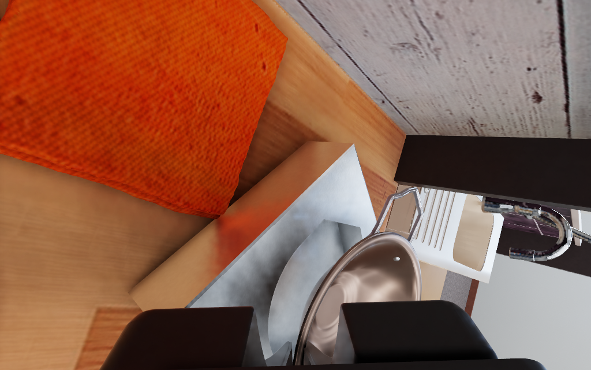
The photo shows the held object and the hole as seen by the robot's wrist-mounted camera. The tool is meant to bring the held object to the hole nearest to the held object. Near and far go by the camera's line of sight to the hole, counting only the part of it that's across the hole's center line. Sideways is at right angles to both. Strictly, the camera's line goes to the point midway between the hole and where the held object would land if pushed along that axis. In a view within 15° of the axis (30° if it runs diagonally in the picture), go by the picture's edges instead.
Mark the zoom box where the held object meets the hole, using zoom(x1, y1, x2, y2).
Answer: zoom(180, 140, 410, 370)
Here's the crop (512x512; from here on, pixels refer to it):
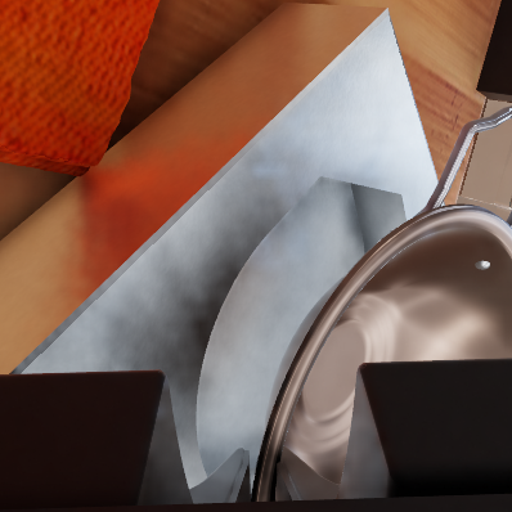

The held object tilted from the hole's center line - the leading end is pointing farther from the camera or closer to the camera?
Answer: farther

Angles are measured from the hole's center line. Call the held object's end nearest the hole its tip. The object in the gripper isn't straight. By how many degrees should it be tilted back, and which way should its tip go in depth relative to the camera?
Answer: 4°, tip toward the camera

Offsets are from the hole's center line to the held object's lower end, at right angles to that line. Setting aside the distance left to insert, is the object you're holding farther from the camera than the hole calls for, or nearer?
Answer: Farther

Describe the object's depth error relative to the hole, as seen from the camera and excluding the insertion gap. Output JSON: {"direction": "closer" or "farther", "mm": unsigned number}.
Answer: {"direction": "farther", "mm": 4}

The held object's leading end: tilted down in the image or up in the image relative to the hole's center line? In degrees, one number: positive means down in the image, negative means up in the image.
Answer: -1

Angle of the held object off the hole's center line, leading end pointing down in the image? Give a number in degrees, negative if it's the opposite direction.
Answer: -1

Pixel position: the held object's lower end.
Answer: (332, 369)

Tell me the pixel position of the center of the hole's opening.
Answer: (322, 345)

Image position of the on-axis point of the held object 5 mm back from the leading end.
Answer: (346, 378)

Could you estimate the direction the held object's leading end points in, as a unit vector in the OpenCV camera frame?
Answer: [-0.64, -0.12, 0.75]

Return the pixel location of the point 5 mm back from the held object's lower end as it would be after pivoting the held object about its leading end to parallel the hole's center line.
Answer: (347, 377)

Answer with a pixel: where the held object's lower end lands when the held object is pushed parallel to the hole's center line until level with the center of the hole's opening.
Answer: (322, 364)
